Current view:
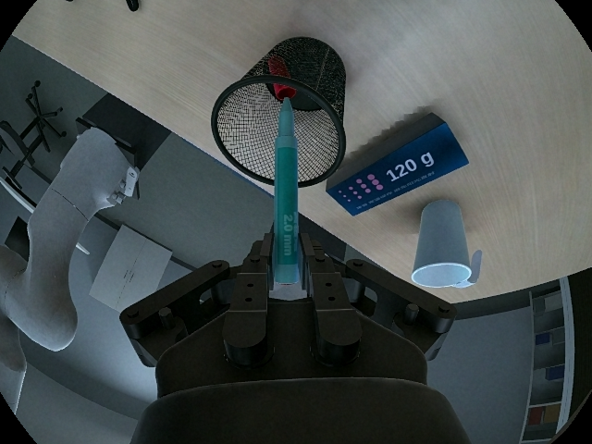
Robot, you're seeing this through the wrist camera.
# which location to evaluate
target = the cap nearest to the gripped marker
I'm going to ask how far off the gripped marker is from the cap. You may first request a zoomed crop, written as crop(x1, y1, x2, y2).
crop(220, 40, 320, 140)
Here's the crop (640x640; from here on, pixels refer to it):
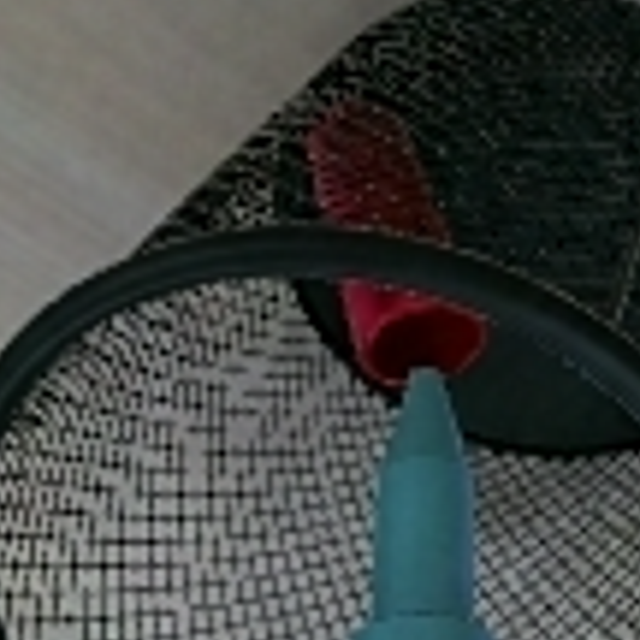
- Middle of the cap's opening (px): (423, 346)
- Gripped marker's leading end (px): (425, 371)
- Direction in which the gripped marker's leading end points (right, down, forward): [-0.01, -1.00, 0.03]
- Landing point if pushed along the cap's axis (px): (404, 306)
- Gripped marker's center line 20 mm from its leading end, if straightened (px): (467, 502)

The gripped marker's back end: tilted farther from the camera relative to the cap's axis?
Yes

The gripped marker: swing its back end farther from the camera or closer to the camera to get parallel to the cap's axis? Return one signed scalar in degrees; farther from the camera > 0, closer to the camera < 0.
-5

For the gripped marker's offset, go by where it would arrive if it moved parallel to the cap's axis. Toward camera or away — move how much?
9 mm away from the camera.

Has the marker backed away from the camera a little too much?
No
